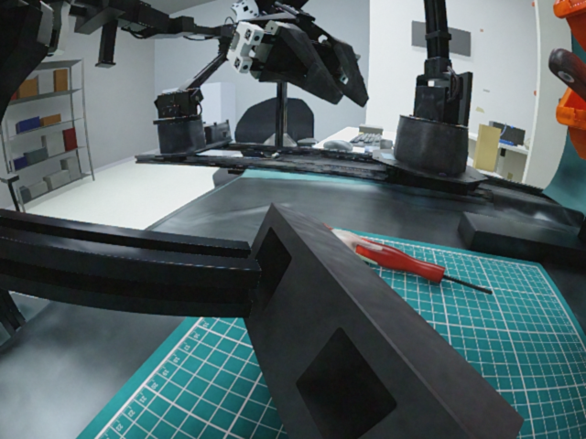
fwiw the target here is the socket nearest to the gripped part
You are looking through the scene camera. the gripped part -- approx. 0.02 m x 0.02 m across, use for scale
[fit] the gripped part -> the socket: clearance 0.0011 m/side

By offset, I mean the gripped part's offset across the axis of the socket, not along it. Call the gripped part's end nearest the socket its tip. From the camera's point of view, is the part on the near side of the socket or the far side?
The far side.

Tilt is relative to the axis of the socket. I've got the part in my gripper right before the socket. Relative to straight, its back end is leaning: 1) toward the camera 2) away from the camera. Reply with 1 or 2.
2

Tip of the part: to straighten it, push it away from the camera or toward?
Away

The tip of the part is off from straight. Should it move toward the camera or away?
away

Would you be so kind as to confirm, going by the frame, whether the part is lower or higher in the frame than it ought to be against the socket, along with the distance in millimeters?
Lower, 5.3 mm

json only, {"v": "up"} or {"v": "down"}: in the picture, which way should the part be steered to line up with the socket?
{"v": "up"}

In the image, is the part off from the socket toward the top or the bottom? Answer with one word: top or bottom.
bottom

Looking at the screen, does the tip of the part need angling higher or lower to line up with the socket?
Lower

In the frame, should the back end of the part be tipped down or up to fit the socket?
up

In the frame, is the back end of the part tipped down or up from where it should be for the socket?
down
